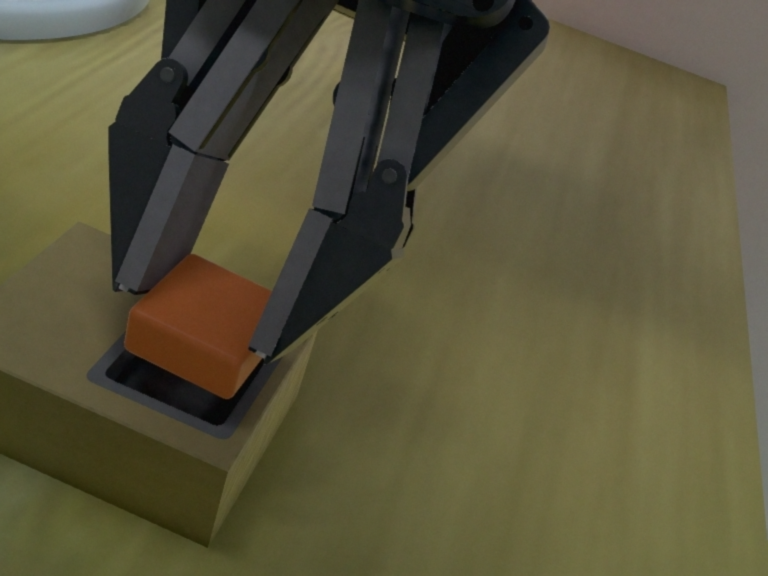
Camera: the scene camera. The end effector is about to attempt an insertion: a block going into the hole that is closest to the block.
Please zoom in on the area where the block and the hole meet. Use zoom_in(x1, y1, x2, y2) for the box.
zoom_in(0, 190, 350, 540)
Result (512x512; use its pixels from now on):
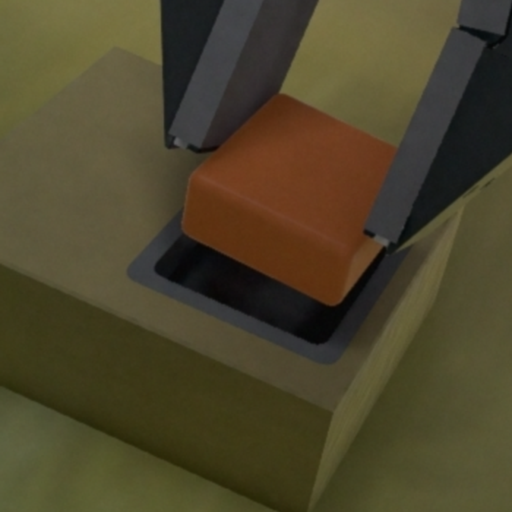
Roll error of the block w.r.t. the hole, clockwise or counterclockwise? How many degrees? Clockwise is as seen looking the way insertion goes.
clockwise, 3°
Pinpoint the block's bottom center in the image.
(298, 224)
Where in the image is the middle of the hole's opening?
(279, 252)
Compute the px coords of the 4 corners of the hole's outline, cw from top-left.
(241, 167), (398, 235), (323, 348), (148, 271)
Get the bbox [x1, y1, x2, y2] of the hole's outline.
[148, 167, 398, 348]
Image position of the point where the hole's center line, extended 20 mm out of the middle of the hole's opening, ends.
(296, 171)
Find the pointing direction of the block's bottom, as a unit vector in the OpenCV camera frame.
[-0.29, 0.75, 0.59]
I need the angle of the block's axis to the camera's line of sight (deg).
47°
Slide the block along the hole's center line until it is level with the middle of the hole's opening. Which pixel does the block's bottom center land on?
(292, 253)
